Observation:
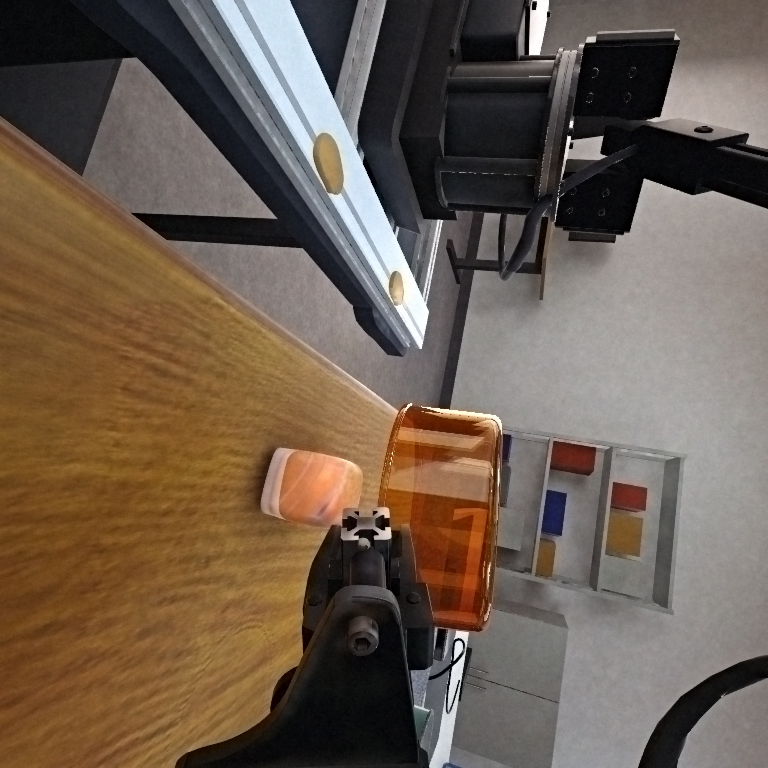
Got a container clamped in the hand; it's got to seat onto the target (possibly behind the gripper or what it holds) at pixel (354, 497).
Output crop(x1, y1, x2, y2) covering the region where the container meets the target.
crop(260, 380, 560, 680)
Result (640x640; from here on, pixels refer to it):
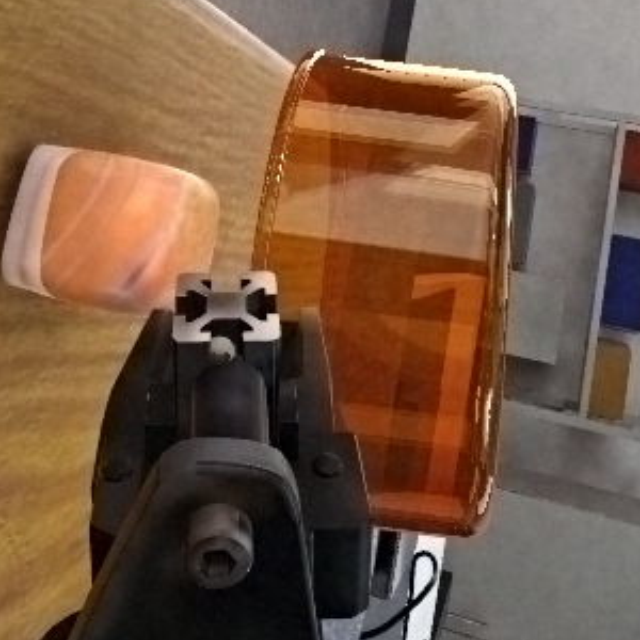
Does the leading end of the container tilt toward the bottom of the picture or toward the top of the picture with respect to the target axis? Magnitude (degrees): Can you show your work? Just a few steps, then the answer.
Leading end at (294, 272)
30 mm back along its center line: (454, 292)
If it were straight, that would be at (452, 306)
The difference has a component of 15.0 px toward the top of the picture
At about 5.62 px/mm, that's 15.0 / 5.62 = 2.7 mm
Its tail end leans asin(2.7 / 30) = 5° that way, so its leading end points toward the bottom of the picture
Final answer: Down, 5 deg
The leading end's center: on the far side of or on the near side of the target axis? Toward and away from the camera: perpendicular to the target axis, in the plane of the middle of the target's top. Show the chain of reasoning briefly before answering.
Leading end at (294, 272), target at (200, 250)
Gap along the axis ≈ 22.3 mm
Pushed straight on, it lands at (186, 248)
Its miss has a component of 14.3 px to the near side
Scale that way ≈ 1.61 px/mm
Offset = 14.3 / 1.61 = 8.9 mm
Final answer: Near side
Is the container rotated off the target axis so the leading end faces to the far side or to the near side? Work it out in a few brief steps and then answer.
If it were straight, the container would be seen about 77° from end-on
It's seen about 81° from end-on
Its tail end leans 81 - 77 = 4° to the far side, so its leading end points to the near side
Final answer: Near side
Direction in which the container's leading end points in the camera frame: [-0.98, -0.07, 0.21]
